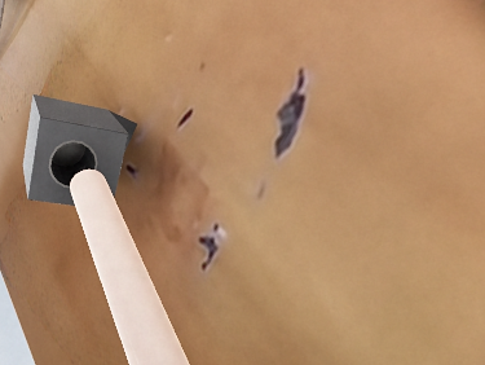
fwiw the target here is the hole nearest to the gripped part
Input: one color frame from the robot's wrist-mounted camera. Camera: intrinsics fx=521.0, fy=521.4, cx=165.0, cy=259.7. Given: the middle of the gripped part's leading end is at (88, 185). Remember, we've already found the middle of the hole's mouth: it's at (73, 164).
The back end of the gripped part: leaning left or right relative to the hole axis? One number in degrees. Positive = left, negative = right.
0

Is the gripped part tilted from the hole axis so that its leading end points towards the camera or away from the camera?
Towards

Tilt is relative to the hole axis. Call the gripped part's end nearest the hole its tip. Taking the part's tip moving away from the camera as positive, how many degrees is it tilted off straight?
-9°

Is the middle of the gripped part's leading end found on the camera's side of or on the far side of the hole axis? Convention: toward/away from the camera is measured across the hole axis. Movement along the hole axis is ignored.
Far side

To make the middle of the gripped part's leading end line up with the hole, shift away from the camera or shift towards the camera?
Towards

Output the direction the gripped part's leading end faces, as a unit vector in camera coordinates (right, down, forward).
[-0.32, -0.58, 0.75]

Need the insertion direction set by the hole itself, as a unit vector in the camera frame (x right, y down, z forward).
[-0.28, -0.46, 0.85]

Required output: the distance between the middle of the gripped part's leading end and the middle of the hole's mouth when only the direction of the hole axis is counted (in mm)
15.6

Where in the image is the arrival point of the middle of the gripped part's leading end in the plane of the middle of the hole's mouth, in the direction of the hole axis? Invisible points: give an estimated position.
(80, 169)
